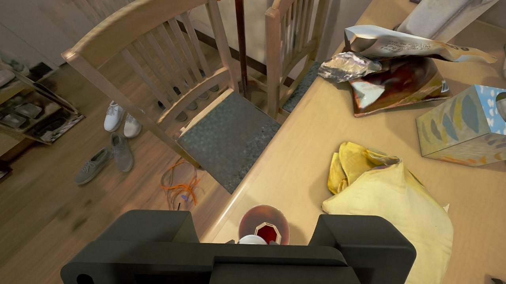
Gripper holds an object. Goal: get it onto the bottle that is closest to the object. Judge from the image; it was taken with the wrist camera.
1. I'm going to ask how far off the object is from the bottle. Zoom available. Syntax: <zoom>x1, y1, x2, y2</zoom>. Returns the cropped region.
<zoom>190, 174, 300, 284</zoom>
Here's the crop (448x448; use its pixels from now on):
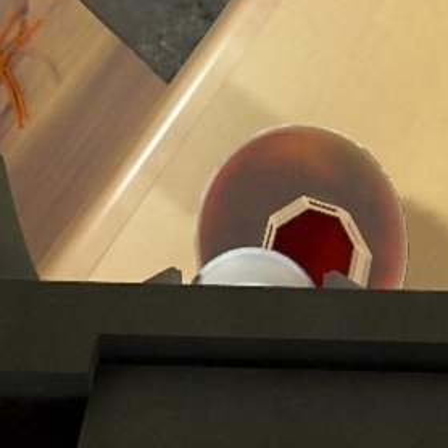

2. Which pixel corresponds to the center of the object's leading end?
[251, 327]

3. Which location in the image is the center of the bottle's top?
[315, 262]

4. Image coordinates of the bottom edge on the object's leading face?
[251, 414]

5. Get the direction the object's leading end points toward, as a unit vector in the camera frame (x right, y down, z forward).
[0.00, 0.25, 0.97]

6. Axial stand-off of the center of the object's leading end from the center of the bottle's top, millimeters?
Can't tell exactly from nearly end-on: about 0 to 16 mm. A side view would settle it.

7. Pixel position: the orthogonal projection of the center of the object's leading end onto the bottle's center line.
[318, 266]

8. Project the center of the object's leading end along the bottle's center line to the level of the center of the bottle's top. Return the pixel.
[251, 322]

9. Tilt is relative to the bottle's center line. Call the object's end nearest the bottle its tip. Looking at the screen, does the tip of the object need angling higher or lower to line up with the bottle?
Lower

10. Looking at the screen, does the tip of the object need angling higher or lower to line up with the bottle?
Lower

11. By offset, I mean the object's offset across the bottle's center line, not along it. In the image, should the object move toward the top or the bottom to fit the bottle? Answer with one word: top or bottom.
top

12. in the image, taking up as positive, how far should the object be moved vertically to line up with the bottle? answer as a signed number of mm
+11.6 mm
